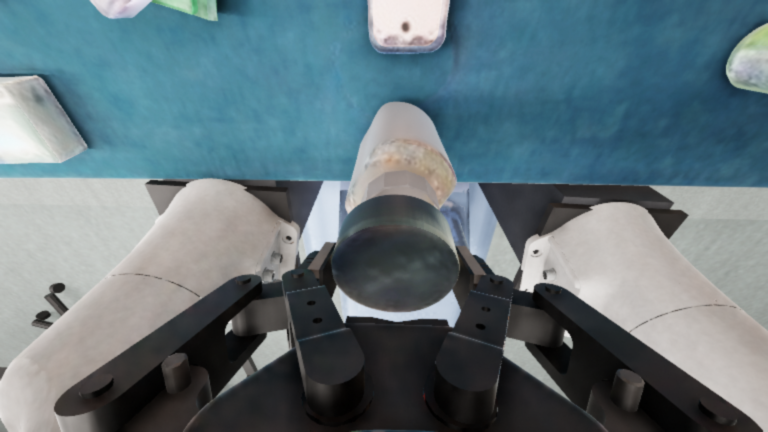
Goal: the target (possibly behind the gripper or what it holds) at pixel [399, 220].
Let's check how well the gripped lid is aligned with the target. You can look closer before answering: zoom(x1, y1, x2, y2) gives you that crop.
zoom(290, 120, 520, 350)
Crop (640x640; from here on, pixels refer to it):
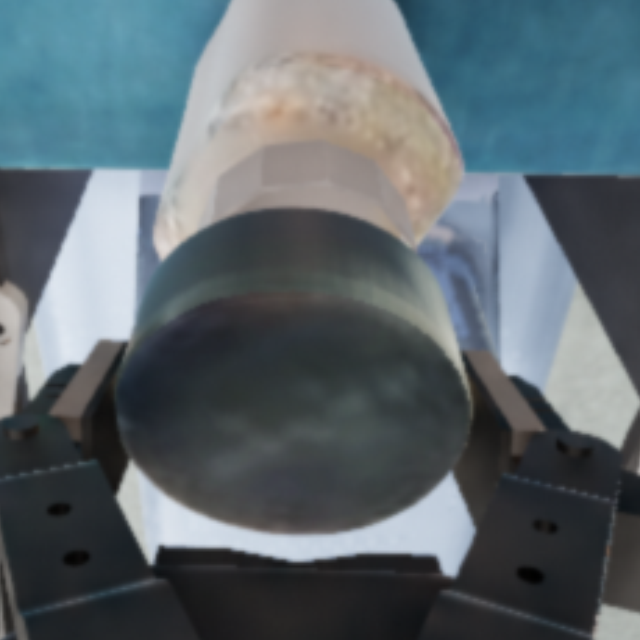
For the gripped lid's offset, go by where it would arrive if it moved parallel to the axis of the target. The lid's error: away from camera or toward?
Toward the camera.
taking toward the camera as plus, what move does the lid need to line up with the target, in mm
-12 mm
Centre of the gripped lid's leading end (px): (293, 338)
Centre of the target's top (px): (306, 279)
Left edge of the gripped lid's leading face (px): (139, 340)
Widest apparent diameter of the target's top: 224 px
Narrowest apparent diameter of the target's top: 182 px
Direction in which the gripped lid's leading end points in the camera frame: [0.04, -0.58, 0.81]
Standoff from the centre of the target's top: 36 mm
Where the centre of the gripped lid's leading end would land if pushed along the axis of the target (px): (291, 239)
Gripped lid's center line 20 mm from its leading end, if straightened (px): (294, 412)
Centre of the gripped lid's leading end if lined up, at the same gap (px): (310, 381)
